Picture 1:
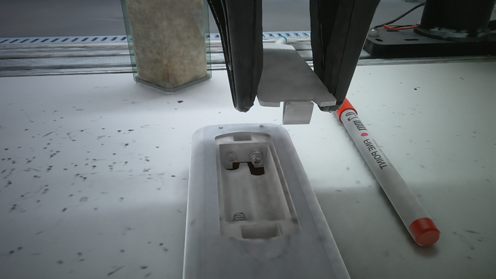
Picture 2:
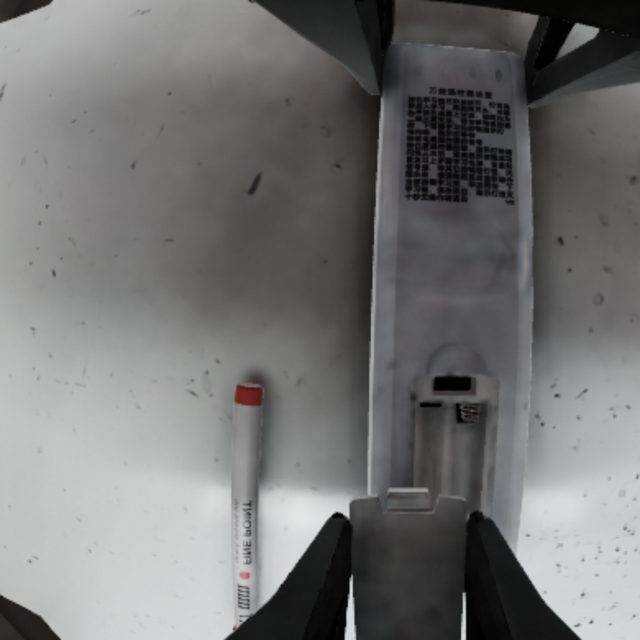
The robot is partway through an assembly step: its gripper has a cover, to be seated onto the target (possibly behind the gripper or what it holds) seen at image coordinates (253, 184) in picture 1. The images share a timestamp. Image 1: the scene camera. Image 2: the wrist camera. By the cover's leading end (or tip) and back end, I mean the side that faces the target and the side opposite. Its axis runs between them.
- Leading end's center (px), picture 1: (295, 123)
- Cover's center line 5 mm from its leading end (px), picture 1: (297, 110)
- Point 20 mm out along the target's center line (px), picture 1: (254, 137)
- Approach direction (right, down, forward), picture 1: [-0.01, 0.87, 0.49]
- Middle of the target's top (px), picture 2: (449, 461)
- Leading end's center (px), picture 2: (407, 490)
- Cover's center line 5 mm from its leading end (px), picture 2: (408, 498)
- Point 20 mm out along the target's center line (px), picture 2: (461, 488)
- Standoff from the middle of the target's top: 25.1 mm
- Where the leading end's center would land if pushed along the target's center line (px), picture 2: (403, 456)
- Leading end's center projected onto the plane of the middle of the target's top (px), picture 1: (290, 184)
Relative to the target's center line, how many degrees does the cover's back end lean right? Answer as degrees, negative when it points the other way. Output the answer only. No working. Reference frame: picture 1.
3
